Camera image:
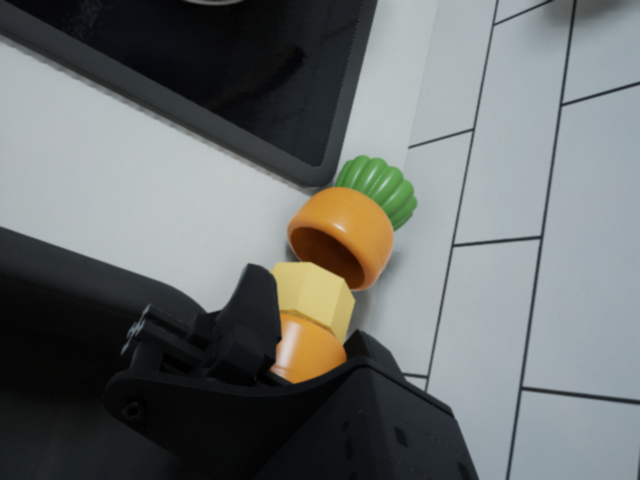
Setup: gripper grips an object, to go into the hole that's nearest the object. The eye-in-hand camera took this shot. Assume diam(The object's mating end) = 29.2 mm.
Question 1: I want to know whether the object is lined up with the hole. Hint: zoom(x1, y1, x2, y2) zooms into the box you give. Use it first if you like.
zoom(200, 150, 440, 390)
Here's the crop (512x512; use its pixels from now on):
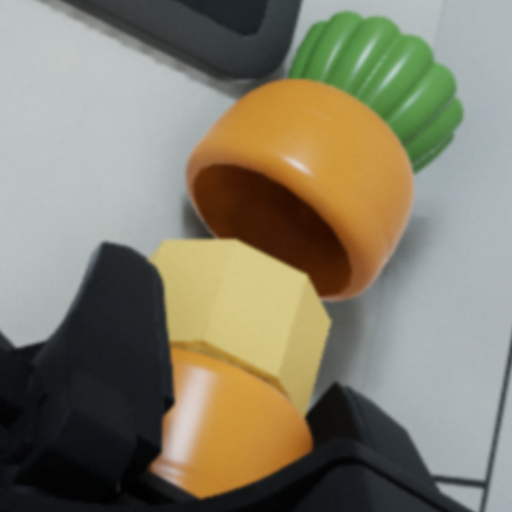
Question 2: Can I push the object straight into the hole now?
No. Tilt the object's rear end 15.8° to the left and 9.0° further from the camera, pivoting on its leading end. Shift the object 1 mm to the left and 2 mm further from the camera. Then push it straight in.
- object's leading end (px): (233, 296)
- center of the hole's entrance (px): (270, 231)
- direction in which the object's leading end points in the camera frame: [0.26, -0.77, 0.59]
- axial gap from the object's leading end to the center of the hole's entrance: 14 mm
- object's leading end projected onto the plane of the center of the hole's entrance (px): (280, 232)
